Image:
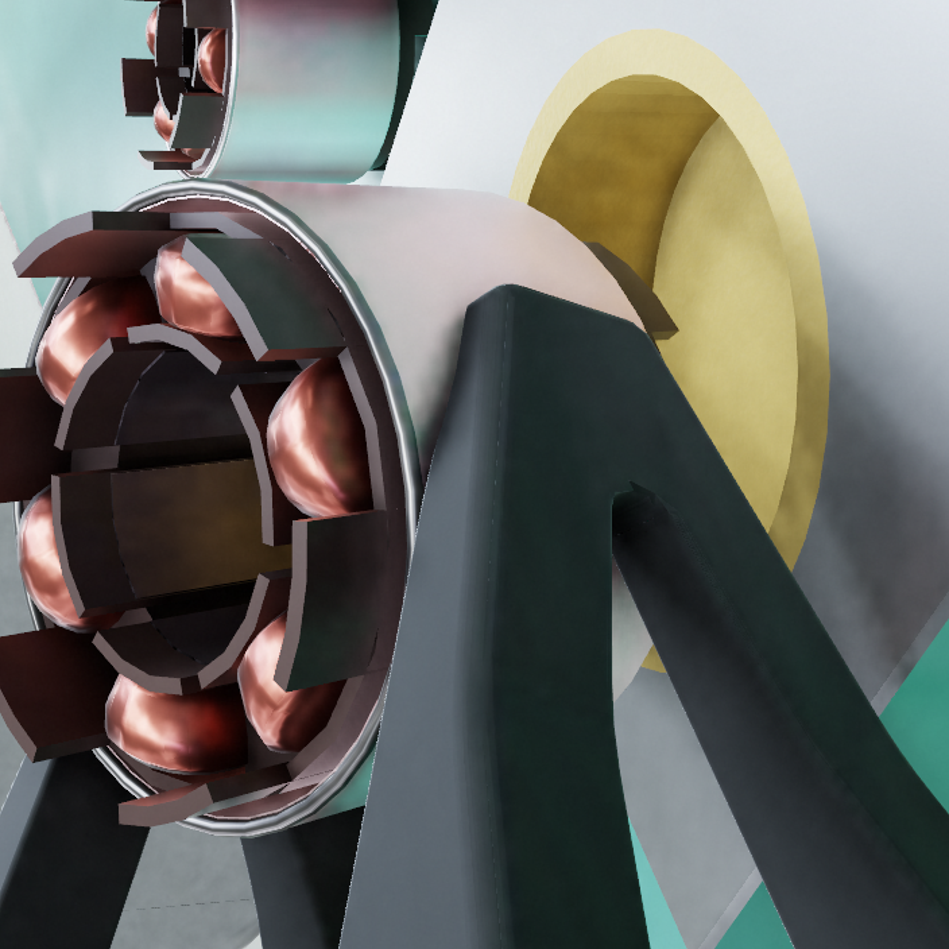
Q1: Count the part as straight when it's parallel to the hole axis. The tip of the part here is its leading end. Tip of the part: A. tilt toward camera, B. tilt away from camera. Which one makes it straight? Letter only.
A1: A
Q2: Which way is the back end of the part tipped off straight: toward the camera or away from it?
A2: The back end is tipped toward the camera.
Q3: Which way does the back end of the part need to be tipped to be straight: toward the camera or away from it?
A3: The back end needs to be tipped away from the camera.
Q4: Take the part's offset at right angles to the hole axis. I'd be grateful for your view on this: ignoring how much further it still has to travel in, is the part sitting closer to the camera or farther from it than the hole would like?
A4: closer
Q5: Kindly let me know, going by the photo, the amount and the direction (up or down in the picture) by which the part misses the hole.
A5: Down, 9.3 mm
